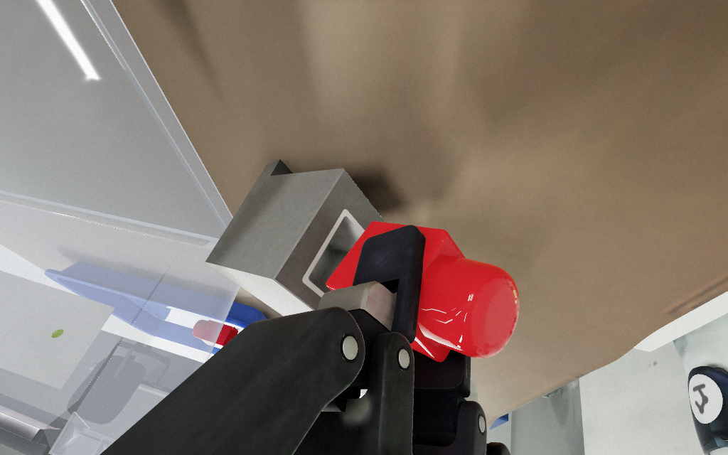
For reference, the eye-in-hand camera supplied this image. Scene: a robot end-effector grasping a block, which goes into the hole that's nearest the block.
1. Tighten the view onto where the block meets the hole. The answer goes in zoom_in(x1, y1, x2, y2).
zoom_in(210, 55, 610, 455)
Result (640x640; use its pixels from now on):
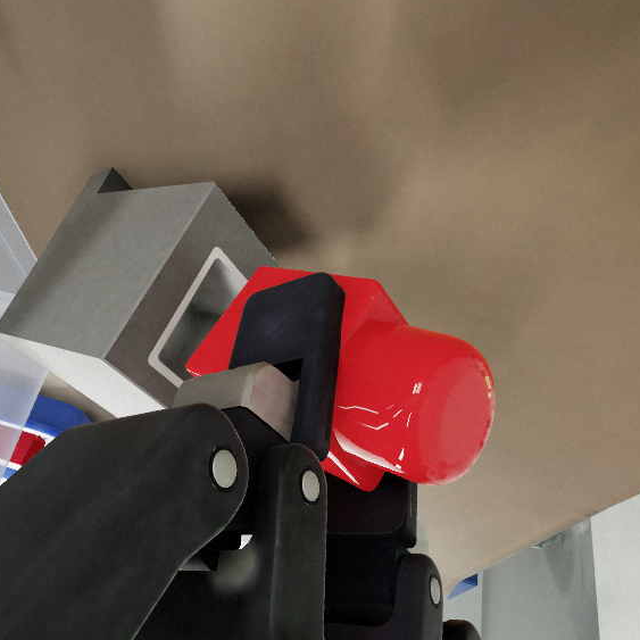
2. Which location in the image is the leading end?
[260, 352]
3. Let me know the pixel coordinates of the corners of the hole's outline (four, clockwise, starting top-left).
[217, 255], [275, 322], [227, 418], [156, 358]
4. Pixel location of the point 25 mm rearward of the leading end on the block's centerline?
[331, 375]
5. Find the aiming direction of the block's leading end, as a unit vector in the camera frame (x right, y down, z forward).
[-0.60, -0.09, 0.80]
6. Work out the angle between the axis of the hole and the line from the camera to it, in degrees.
45
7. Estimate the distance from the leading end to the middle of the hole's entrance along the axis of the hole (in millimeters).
17.7
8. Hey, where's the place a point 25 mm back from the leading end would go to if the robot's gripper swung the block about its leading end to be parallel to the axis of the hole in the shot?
[344, 367]
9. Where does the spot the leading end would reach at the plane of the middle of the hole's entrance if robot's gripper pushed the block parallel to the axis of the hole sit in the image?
[211, 343]
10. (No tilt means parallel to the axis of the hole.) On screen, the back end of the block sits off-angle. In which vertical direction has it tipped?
Down
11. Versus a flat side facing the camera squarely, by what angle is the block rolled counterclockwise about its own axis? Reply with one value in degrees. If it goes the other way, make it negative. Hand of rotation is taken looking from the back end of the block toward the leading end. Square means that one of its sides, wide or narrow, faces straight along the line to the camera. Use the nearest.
-23
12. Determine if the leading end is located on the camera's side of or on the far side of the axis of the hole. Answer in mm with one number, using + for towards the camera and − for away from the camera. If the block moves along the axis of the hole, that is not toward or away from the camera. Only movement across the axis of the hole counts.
3.7
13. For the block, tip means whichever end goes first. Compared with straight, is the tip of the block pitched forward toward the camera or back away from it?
The tip is pitched back away from the camera.
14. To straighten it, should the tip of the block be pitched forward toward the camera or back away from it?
The tip should be pitched forward toward the camera.
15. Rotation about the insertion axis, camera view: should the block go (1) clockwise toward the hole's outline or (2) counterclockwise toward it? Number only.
2
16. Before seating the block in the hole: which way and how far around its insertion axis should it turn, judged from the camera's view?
counterclockwise 3°
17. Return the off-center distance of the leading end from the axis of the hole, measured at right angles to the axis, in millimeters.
4.1
